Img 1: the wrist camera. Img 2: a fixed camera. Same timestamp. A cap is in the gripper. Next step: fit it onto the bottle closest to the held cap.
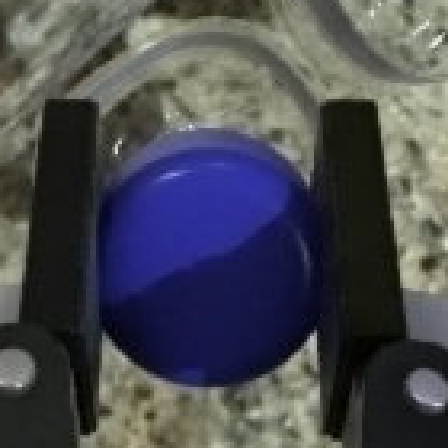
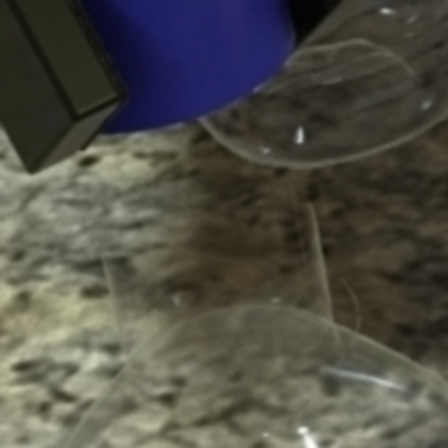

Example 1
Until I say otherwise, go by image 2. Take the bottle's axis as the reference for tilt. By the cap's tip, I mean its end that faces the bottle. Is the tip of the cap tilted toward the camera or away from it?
toward
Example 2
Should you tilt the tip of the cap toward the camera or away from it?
away
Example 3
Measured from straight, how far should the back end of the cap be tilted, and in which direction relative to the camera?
7.3°, toward the camera
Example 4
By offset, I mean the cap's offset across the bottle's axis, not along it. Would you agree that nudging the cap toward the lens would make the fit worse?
No
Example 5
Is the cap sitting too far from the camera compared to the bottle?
Yes
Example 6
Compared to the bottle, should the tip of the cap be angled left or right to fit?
Left.
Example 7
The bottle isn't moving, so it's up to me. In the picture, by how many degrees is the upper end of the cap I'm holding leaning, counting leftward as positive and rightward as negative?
3.0°
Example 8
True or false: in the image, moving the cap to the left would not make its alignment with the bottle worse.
False
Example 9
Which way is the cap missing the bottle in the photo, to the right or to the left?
It's missing it to the left.
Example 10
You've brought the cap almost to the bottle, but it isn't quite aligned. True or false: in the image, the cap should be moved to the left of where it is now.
False
